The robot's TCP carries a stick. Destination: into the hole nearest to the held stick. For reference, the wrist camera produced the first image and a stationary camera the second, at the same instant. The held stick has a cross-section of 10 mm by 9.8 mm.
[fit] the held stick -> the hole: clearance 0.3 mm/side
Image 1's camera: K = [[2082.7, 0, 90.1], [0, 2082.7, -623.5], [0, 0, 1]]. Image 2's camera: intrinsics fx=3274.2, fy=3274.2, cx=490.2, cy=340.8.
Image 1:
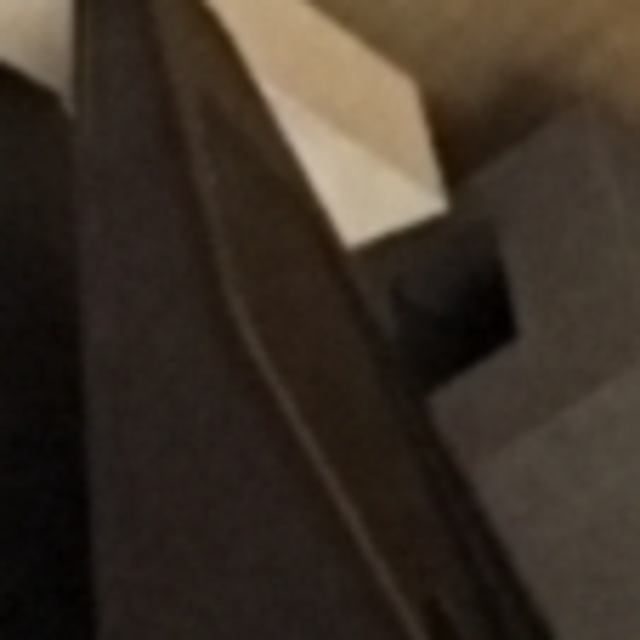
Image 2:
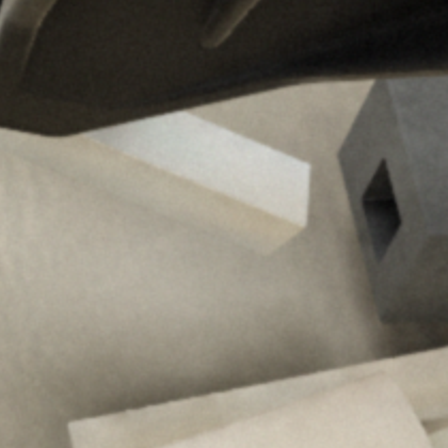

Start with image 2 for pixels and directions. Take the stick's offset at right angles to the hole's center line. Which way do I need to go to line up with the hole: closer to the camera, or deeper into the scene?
Closer to the camera.
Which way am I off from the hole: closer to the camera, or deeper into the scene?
Deeper into the scene.
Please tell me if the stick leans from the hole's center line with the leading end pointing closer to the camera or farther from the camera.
farther
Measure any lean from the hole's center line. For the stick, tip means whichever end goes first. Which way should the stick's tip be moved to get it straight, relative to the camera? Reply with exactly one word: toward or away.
toward
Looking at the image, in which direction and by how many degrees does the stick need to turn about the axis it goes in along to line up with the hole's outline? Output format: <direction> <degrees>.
counterclockwise 5
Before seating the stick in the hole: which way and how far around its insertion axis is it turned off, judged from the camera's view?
clockwise 5°
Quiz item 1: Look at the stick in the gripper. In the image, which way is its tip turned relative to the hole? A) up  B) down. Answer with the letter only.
B
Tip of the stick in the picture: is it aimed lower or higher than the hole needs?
lower
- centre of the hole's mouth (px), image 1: (451, 308)
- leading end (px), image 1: (371, 167)
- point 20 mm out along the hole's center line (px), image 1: (257, 184)
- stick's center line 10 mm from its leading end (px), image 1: (309, 127)
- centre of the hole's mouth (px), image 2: (381, 211)
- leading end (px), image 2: (289, 211)
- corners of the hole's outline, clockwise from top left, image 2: (384, 155), (401, 223), (378, 266), (361, 199)
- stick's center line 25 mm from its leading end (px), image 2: (127, 144)
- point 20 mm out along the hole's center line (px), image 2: (237, 214)
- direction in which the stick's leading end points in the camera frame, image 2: [0.80, 0.32, 0.50]
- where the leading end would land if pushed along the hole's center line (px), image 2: (366, 209)
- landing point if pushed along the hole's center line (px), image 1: (472, 234)
